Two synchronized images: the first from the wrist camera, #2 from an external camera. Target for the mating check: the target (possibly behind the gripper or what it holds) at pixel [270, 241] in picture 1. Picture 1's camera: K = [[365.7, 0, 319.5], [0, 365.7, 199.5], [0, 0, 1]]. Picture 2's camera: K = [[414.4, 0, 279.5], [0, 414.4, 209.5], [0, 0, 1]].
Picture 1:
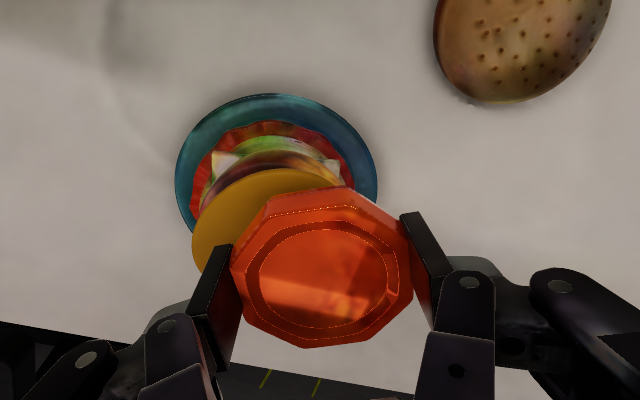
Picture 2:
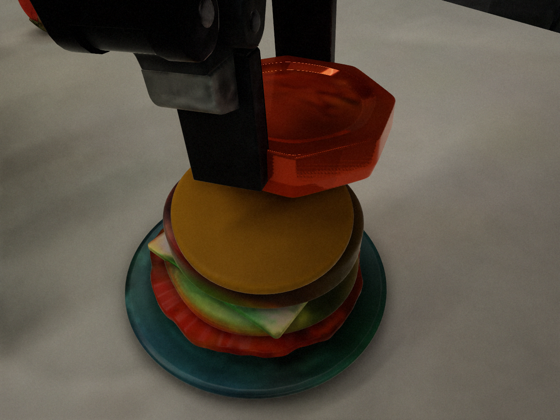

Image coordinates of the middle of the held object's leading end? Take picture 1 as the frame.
[322, 258]
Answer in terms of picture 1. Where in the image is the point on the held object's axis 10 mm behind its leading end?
[323, 276]
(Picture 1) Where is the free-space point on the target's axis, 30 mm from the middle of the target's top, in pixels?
[263, 293]
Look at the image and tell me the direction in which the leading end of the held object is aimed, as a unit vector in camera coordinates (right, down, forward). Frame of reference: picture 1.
[-0.03, -0.48, 0.88]
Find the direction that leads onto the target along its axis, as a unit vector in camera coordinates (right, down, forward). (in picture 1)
[-0.03, -0.49, 0.87]
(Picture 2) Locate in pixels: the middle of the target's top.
[259, 199]
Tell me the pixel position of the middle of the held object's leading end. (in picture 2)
[290, 136]
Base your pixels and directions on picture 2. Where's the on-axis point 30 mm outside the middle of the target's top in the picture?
[257, 118]
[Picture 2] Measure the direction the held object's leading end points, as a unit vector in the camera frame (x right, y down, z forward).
[-0.01, 0.74, 0.68]
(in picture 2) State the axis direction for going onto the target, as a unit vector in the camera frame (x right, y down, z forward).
[-0.02, 0.74, 0.68]
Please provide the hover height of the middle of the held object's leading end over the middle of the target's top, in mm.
13
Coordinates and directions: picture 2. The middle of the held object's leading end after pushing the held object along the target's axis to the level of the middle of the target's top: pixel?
[288, 166]
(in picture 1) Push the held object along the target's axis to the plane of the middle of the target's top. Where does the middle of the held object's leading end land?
[321, 239]
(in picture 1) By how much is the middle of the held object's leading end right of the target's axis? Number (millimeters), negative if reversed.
20
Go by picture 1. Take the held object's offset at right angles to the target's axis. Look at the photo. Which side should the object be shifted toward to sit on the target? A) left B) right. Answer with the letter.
A
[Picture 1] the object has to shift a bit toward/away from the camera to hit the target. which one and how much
away, 2 mm
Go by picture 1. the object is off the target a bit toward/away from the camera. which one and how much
toward, 2 mm
